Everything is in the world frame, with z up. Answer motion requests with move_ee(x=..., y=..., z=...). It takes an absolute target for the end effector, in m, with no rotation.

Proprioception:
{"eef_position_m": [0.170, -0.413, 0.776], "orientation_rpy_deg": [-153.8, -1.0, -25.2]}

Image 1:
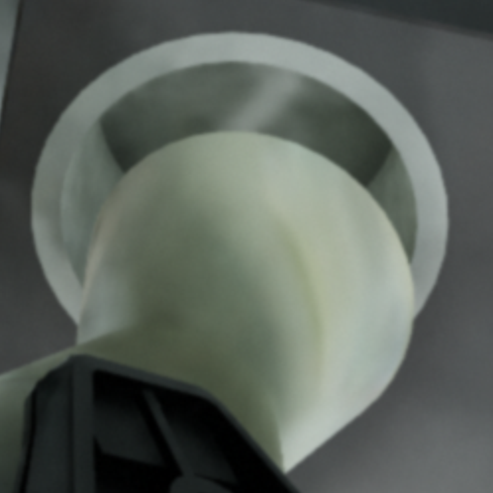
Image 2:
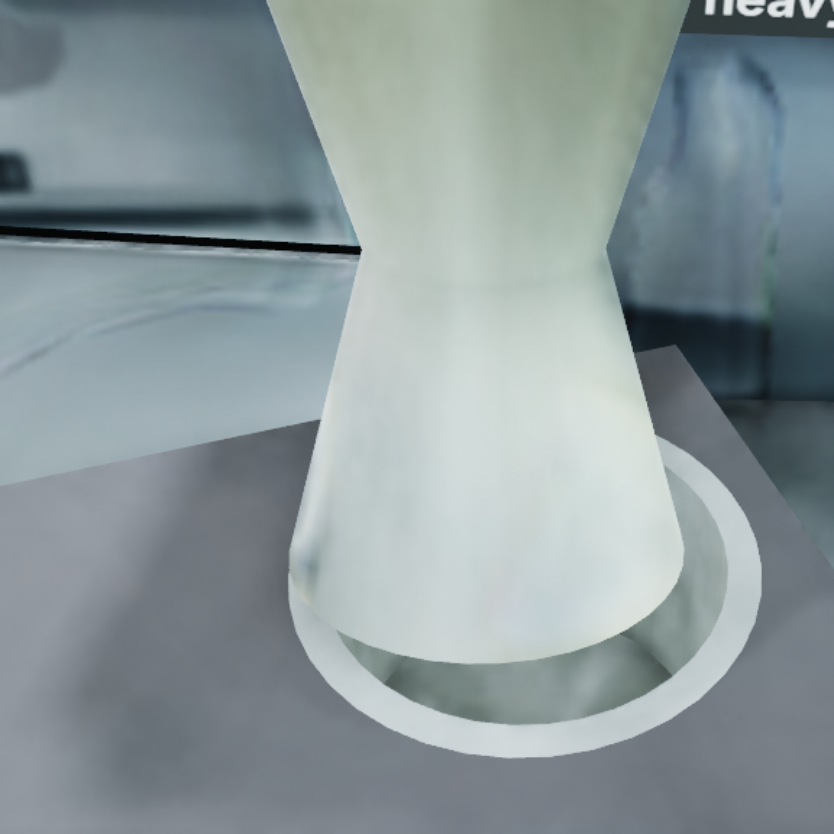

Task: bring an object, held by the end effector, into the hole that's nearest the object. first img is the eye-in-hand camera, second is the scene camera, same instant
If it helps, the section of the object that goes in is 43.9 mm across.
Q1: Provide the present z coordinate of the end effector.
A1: 0.776
